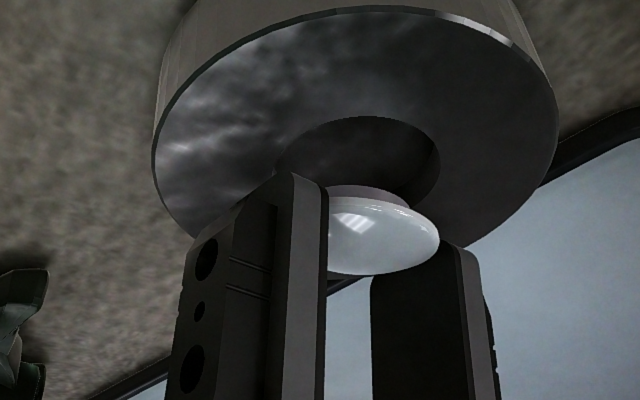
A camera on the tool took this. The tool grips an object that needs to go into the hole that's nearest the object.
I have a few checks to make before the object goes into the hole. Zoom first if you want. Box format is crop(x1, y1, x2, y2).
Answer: crop(170, 30, 460, 320)
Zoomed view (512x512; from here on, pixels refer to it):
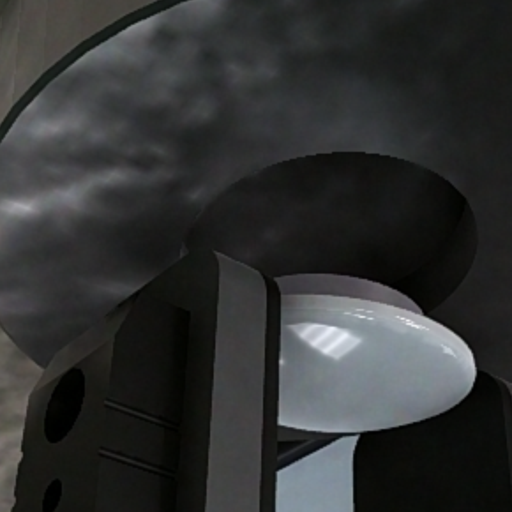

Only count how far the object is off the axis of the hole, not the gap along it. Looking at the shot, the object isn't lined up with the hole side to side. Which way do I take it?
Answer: Right

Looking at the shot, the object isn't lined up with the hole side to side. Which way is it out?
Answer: Left
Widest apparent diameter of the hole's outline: 300 px
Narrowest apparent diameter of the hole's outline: 191 px

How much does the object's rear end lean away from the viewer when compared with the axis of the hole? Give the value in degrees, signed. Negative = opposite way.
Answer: 11

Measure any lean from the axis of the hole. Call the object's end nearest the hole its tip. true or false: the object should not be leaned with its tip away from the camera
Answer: false
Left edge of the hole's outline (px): [182, 280]

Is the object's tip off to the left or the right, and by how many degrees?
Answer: The right, 11°

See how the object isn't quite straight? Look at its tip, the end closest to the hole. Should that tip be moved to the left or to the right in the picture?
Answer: Left
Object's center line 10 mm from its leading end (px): [321, 409]
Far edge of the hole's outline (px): [340, 344]
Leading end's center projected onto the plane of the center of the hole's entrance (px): [324, 281]
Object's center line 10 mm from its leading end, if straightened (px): [340, 399]

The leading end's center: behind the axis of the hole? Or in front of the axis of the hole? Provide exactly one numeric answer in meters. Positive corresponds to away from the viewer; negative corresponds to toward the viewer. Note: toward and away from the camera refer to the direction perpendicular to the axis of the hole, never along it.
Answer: 0.0035

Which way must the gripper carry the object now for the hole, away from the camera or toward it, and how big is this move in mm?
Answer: Toward the camera, 3.5 mm.
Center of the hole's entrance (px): [329, 259]
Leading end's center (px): [329, 317]
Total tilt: 16°
